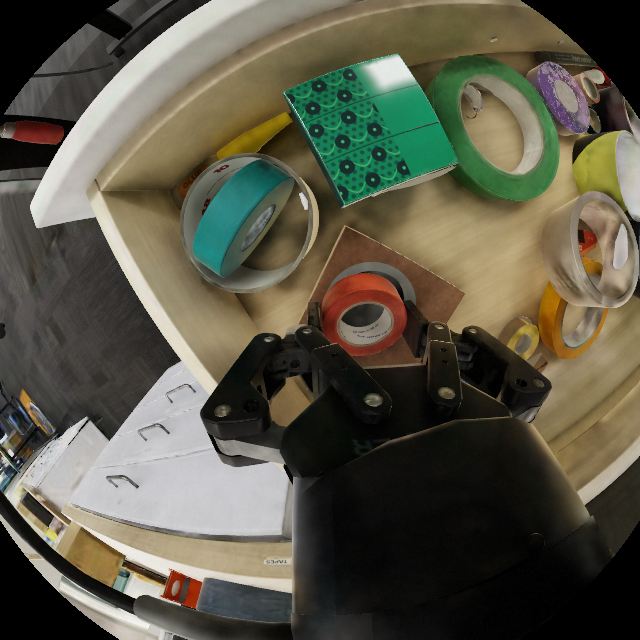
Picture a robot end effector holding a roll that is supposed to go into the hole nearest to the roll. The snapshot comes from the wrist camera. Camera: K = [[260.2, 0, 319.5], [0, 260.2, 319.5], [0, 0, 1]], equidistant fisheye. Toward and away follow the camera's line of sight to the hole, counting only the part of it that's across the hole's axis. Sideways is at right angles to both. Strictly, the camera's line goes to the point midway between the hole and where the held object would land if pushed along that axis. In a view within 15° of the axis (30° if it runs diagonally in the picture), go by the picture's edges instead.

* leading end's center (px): (361, 308)
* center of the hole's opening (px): (370, 308)
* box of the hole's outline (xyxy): [332, 271, 407, 342]
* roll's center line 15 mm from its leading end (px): (364, 321)
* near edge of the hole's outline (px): (359, 272)
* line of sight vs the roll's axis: 37 deg
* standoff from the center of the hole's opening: 8.0 mm
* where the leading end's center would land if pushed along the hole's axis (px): (359, 303)
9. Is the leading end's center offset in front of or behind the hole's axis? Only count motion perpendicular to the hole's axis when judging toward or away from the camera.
in front
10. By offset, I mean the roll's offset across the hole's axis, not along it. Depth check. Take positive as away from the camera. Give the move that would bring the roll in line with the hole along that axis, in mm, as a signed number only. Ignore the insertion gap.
+6.0
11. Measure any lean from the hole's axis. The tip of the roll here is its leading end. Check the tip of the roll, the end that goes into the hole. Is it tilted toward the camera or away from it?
Toward the camera
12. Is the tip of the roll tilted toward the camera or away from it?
toward
